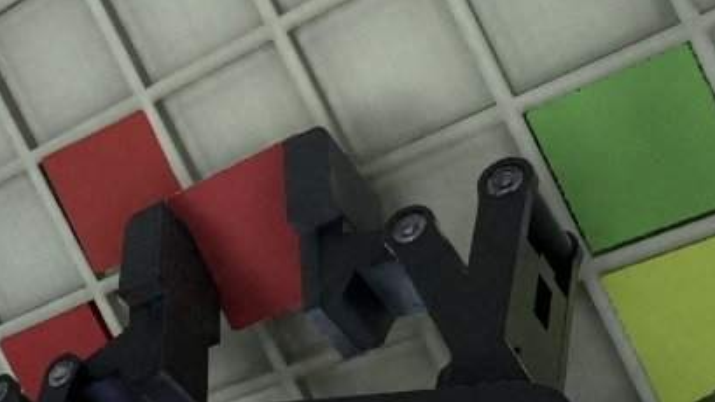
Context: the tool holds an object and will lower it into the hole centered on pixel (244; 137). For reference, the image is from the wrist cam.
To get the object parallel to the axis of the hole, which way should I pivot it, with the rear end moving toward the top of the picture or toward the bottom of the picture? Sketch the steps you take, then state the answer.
Leading end at [268, 232]
10 mm back along its center line: [251, 246]
If it were straight, that would be at [249, 249]
The difference has a component of 3.3 px toward the top of the picture
At about 5.89 px/mm, that's 3.3 / 5.89 = 0.6 mm
Its rear end leans asin(0.6 / 10) = 3° that way, so its leading end points toward the bottom of the picture
Answer: Down

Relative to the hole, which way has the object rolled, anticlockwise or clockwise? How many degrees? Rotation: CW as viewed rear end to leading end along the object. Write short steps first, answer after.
Across its leading end, its midline runs from [234, 164] to [303, 299]
Matched to the hole, that would run from [234, 163] to [302, 299]
So it's rolled about 1° anticlockwise
Answer: 1° anticlockwise

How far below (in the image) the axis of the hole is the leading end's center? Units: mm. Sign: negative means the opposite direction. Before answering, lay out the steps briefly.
Leading end at [268, 232], hole at [244, 137]
Gap along the axis ≈ 14.7 mm
Pushed straight in, it lands at [294, 208]
Its miss has a component of 65.5 px toward the bottom of the picture
Scale that way ≈ 5.34 px/mm
Offset = 65.5 / 5.34 = 12.3 mm
Answer: 12.3

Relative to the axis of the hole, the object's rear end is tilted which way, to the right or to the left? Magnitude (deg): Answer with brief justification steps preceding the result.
Leading end at [268, 232]
10 mm back along its center line: [251, 246]
If it were straight, that would be at [249, 249]
The difference has a component of 2.4 px to the right
At about 5.95 px/mm, that's 2.4 / 5.95 = 0.4 mm
Its rear end leans asin(0.4 / 10) = 2° that way, so its leading end points to the left
Answer: 2° right

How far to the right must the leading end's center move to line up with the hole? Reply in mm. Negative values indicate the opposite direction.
-9.9

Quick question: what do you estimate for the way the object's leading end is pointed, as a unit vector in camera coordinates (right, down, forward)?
[0.37, -0.22, 0.91]
